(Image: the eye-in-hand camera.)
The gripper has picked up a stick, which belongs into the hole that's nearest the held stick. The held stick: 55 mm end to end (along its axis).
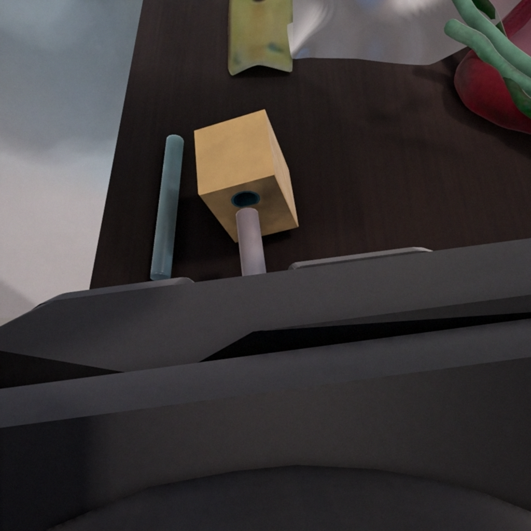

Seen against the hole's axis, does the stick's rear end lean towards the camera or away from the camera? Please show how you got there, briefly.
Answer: Leading end at [247, 214]
20 mm back along its center line: [253, 265]
If it were straight, that would be at [253, 267]
The difference has a component of 1.5 px towards the camera
At about 1.37 px/mm, that's 1.5 / 1.37 = 1.1 mm
Its rear end leans asin(1.1 / 20) = 3° that way, so its leading end points away from the camera
Final answer: towards
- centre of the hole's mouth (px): [245, 199]
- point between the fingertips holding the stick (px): [263, 348]
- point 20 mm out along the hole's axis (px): [251, 249]
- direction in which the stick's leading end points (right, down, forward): [-0.12, -0.87, 0.48]
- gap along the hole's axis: 7.2 mm
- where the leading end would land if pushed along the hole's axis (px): [244, 197]
